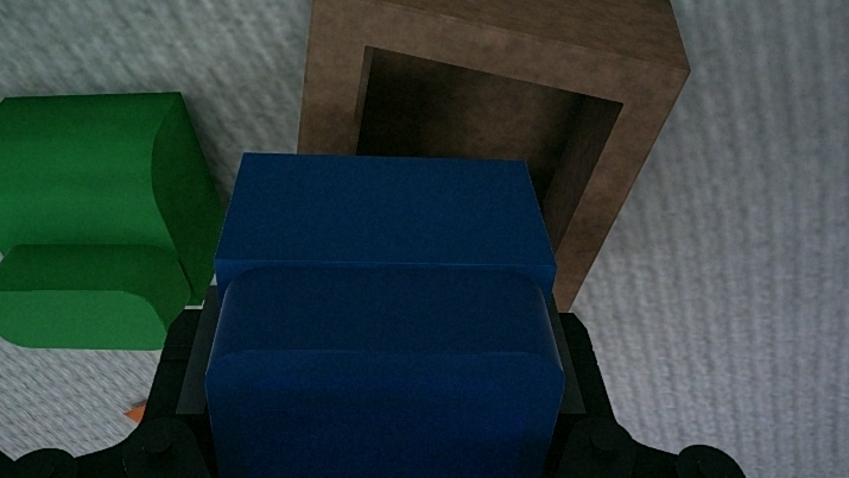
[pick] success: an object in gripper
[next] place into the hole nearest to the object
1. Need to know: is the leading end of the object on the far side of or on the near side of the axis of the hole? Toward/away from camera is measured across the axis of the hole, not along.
far side
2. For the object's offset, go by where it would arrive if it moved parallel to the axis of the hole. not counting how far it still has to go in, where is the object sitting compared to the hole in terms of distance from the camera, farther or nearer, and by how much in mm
farther, 6 mm
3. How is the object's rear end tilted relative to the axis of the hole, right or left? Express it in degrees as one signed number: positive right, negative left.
8
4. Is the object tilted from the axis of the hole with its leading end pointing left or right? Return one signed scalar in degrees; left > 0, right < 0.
8
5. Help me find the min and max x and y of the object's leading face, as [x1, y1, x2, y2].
[242, 152, 525, 356]
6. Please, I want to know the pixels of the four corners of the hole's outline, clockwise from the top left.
[365, 45], [624, 103], [544, 277], [335, 233]
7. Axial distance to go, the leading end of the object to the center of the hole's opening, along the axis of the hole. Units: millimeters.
32 mm
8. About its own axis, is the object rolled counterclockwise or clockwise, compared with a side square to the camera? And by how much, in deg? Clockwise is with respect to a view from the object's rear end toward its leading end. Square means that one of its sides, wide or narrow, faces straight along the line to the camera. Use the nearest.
2° clockwise
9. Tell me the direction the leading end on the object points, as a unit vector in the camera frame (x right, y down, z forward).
[-0.05, -0.59, 0.81]
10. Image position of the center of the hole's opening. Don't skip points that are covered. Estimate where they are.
[465, 174]
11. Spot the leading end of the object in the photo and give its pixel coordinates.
[381, 265]
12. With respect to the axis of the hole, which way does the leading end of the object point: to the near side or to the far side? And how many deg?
7° to the far side
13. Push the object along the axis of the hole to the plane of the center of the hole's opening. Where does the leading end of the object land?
[397, 182]
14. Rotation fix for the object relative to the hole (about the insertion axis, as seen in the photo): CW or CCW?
CW
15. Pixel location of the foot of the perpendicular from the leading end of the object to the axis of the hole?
[457, 258]
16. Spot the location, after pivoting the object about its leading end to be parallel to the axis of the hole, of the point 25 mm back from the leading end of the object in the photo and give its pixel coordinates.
[365, 346]
